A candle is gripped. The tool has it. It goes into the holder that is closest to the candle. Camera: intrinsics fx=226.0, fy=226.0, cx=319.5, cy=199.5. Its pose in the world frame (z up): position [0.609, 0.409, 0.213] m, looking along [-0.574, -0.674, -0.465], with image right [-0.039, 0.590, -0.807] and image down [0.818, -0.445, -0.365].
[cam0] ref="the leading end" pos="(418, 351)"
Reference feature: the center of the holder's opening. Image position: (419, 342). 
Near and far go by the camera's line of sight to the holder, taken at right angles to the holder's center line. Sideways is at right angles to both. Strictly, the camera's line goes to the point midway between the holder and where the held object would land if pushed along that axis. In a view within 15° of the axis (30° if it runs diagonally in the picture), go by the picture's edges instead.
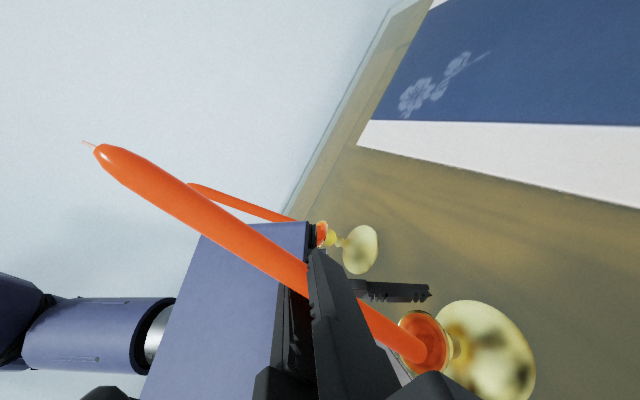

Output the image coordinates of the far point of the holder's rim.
(397, 340)

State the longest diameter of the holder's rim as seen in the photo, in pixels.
63 px

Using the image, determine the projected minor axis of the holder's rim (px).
45 px

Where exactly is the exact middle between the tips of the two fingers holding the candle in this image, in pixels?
(310, 275)

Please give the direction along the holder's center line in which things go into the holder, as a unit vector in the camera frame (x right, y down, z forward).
[0.81, 0.36, 0.47]

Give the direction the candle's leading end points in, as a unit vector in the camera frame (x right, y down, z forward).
[0.71, 0.60, 0.36]

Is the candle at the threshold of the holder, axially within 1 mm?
No

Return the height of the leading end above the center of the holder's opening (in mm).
10.6 mm

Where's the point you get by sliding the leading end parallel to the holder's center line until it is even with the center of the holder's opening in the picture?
(429, 352)

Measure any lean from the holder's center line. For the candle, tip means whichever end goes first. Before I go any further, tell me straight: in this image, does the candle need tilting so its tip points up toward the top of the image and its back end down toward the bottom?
Yes

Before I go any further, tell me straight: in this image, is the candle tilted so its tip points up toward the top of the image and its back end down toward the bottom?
No

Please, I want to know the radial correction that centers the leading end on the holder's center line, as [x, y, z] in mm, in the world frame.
[-5.2, -5.2, 0.0]

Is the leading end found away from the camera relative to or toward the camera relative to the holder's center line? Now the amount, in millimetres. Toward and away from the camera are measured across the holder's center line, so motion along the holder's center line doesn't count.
Toward, 5.6 mm

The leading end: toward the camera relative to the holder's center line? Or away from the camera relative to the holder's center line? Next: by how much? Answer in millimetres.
Toward, 5.6 mm

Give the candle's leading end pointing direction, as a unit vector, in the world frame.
[0.25, -0.09, -0.96]

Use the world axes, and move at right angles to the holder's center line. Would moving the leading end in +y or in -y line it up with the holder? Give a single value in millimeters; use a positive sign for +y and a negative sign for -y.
-5.2

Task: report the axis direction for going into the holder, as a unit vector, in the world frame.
[0.00, 0.00, -1.00]

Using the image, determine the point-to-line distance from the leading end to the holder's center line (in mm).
7.4 mm
